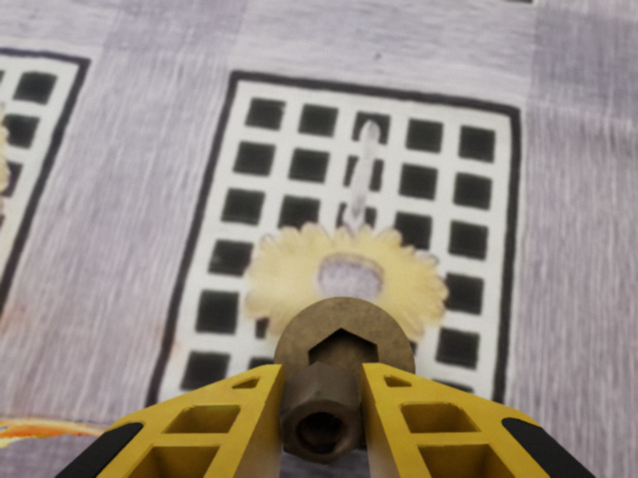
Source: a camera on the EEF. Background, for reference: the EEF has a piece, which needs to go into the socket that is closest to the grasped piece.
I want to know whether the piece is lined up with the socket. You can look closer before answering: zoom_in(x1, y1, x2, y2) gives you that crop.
zoom_in(200, 228, 450, 478)
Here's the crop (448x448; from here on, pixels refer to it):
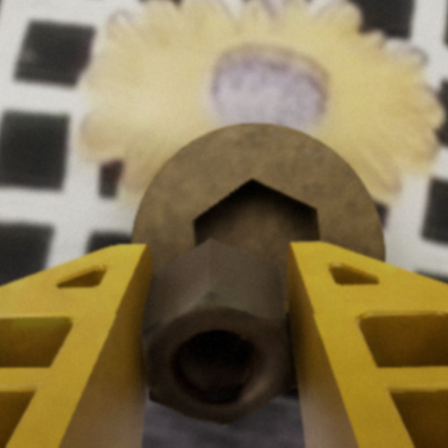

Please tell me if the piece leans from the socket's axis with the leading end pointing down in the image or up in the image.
Up

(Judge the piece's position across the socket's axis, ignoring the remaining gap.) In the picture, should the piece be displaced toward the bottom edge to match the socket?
No
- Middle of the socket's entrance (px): (257, 252)
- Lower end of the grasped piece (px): (216, 298)
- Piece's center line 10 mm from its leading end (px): (216, 349)
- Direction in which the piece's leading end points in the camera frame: [0.01, -0.26, 0.97]

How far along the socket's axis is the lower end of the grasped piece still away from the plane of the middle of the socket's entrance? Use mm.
Can't tell exactly from nearly end-on: probably 3 to 15 mm. A side view would help.
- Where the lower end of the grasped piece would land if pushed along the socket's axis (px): (216, 293)
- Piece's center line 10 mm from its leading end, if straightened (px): (216, 311)
